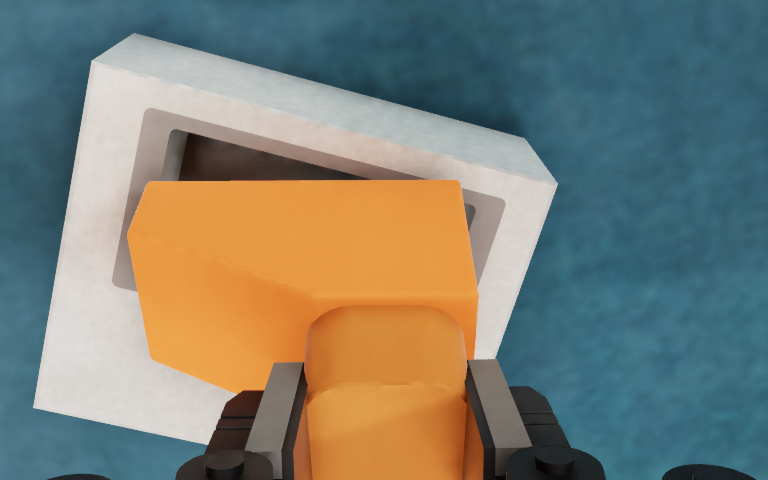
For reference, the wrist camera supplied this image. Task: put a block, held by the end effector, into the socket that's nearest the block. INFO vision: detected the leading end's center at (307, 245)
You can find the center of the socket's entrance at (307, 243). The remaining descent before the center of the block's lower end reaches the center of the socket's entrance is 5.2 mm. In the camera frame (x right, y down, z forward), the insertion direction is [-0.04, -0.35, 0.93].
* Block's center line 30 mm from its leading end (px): (298, 337)
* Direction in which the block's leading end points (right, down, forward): [-0.01, -0.56, 0.83]
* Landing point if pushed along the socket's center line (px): (308, 236)
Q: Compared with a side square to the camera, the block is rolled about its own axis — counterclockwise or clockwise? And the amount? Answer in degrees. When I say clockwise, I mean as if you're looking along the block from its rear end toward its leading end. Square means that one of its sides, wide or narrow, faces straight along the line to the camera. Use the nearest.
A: Counterclockwise, 7 degrees
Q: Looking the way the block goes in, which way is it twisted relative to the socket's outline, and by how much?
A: Counterclockwise, 16°
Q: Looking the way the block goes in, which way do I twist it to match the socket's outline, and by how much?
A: Clockwise, 16°
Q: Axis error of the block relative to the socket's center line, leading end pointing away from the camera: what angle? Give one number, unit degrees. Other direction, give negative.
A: -14
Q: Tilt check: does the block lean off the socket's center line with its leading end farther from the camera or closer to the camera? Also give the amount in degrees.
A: Closer, 14 degrees
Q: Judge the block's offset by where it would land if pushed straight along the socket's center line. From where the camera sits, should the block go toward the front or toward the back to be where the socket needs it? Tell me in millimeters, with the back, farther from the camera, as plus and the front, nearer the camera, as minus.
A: +1.6 mm
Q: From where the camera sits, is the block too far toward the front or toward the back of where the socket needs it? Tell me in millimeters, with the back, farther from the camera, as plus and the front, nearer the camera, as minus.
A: -1.6 mm
